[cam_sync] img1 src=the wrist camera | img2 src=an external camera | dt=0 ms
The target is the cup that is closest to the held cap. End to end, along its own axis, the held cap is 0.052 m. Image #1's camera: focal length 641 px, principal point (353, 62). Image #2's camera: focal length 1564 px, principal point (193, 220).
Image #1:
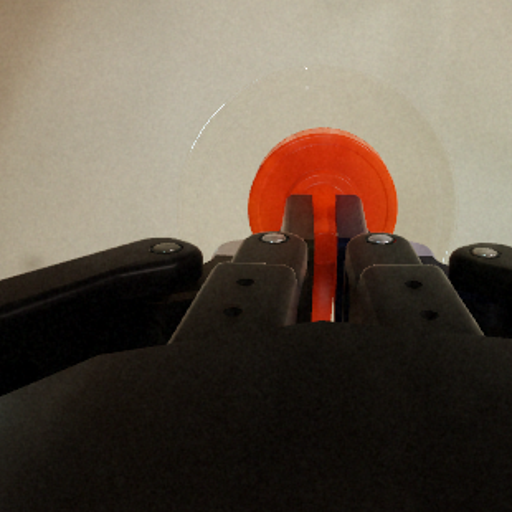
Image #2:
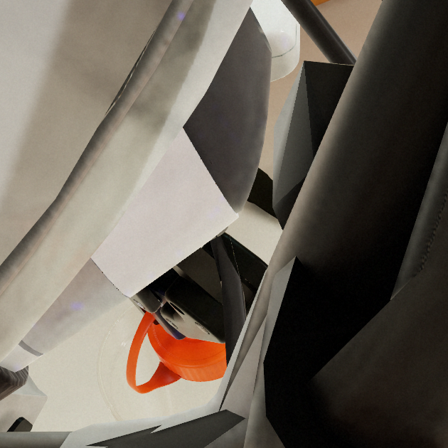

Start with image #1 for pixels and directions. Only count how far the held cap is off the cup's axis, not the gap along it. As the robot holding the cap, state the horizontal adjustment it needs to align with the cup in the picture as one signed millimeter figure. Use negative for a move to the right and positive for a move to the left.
+1 mm
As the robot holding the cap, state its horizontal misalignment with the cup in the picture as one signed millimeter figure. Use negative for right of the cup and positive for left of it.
-1 mm
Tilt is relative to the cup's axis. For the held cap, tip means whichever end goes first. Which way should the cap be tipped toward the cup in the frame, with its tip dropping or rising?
dropping
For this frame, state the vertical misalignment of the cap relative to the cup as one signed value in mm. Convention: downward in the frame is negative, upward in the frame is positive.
-5 mm
